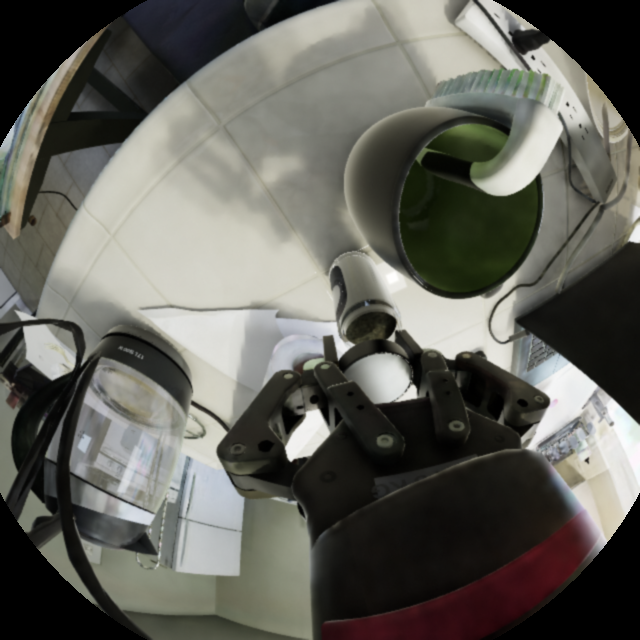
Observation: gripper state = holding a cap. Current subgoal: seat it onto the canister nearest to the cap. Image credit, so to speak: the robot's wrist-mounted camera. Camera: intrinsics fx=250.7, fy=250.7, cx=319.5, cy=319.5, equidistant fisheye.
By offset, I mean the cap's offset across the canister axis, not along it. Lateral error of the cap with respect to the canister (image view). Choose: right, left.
Left
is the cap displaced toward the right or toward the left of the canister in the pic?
toward the left
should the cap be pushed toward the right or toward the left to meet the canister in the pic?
toward the right
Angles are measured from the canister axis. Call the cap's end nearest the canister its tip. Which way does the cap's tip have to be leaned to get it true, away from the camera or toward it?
Toward
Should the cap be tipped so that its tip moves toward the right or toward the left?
Its tip should move toward the right.
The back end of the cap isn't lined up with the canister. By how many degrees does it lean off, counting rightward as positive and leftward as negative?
+3°
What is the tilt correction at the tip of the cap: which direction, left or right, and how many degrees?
Right, 3°
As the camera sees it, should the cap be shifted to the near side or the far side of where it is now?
the near side
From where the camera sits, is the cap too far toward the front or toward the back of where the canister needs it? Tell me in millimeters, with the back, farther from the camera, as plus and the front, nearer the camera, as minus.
+6.6 mm
